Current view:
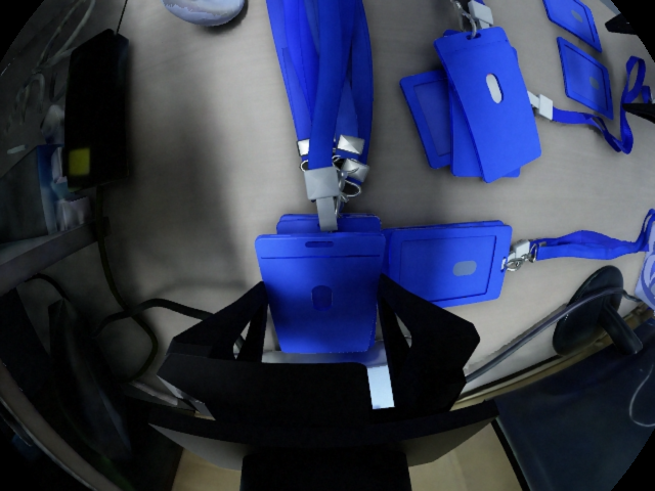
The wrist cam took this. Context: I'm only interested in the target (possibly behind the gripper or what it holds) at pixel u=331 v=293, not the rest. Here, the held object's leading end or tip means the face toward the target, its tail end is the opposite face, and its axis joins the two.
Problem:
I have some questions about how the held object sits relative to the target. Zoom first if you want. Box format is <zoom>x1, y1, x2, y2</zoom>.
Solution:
<zoom>140, 170, 450, 480</zoom>
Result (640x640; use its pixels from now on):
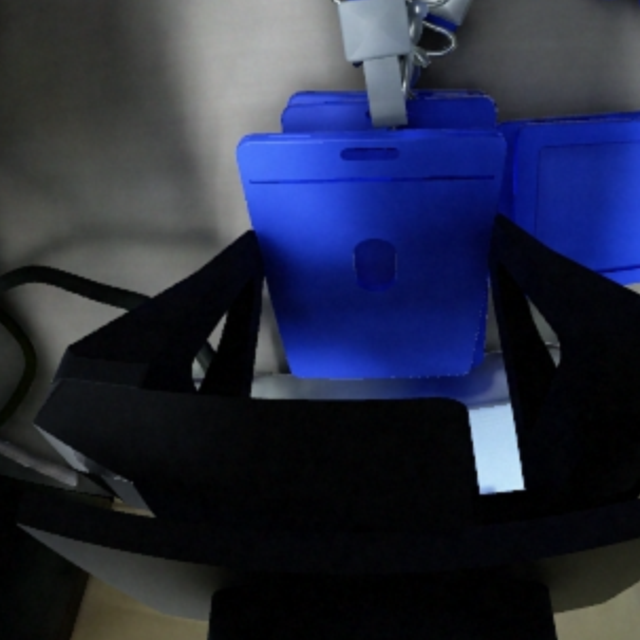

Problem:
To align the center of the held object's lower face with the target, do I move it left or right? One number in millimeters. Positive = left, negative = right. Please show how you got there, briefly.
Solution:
Leading end at [376, 277], target at [394, 256]
Gap along the axis ≈ 19.0 mm
Pushed straight on, it lands at [375, 249]
Its miss has a component of 17.7 px left
Scale that way ≈ 2.88 px/mm
Offset = 17.7 / 2.88 = 6.1 mm
Answer: -6.1

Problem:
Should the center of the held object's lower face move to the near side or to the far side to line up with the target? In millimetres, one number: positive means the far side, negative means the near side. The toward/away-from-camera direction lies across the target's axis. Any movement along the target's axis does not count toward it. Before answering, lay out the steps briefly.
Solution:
Leading end at [376, 277], target at [394, 256]
Gap along the axis ≈ 19.0 mm
Pushed straight on, it lands at [375, 249]
Its miss has a component of 7.7 px to the near side
Scale that way ≈ 2.5 px/mm
Offset = 7.7 / 2.5 = 3.1 mm
Answer: 3.1

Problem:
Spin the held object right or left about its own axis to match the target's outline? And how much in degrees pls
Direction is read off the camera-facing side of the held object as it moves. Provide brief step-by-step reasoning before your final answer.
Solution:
Across its leading end, its midline runs from [268, 278] to [484, 273]
Matched to the target, that would run from [269, 279] to [485, 272]
So it's rolled about 1° right
Answer: 1 degree left

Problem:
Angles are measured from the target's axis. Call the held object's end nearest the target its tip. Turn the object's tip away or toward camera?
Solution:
away

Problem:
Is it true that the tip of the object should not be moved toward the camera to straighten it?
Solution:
Yes

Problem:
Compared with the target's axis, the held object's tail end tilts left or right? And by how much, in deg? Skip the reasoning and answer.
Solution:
1 degree left

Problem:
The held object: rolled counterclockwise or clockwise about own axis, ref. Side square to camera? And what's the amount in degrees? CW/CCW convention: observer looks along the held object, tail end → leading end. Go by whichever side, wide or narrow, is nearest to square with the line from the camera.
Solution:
2 degrees counterclockwise
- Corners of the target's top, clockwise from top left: [277, 105], [497, 96], [484, 367], [311, 376]
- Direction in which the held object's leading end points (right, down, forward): [-0.01, -0.58, 0.82]
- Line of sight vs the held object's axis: 48 degrees
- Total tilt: 17 degrees
